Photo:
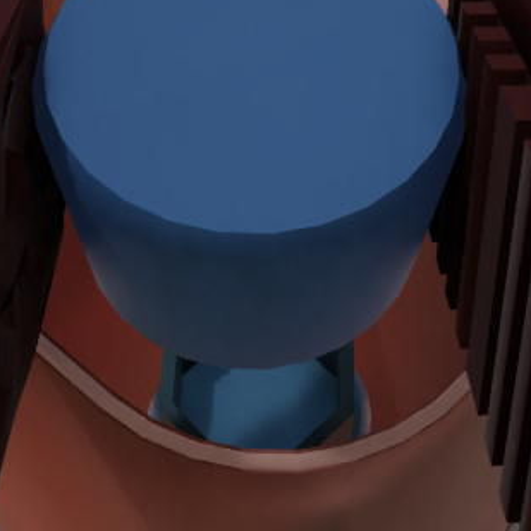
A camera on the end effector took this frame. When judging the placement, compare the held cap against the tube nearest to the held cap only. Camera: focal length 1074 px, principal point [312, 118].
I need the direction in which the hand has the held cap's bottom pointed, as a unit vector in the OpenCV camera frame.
[-0.05, 0.59, 0.81]

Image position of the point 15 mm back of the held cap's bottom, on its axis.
[253, 110]

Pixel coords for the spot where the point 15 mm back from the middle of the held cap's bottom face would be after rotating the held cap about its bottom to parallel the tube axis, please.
[250, 99]

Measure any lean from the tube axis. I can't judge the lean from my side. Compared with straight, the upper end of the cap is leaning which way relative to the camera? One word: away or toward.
toward

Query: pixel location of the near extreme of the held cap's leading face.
[255, 377]

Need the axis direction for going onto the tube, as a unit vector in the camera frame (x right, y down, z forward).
[-0.03, 0.64, 0.77]

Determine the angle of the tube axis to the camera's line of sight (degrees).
27

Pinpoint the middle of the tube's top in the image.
[258, 371]

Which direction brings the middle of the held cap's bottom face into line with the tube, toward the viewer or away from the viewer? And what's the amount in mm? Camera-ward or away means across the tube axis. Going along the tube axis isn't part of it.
1.8 mm away

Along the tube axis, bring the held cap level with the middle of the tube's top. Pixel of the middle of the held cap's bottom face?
[256, 388]

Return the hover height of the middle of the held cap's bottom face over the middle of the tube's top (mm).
28.8

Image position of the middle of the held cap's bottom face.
[252, 224]
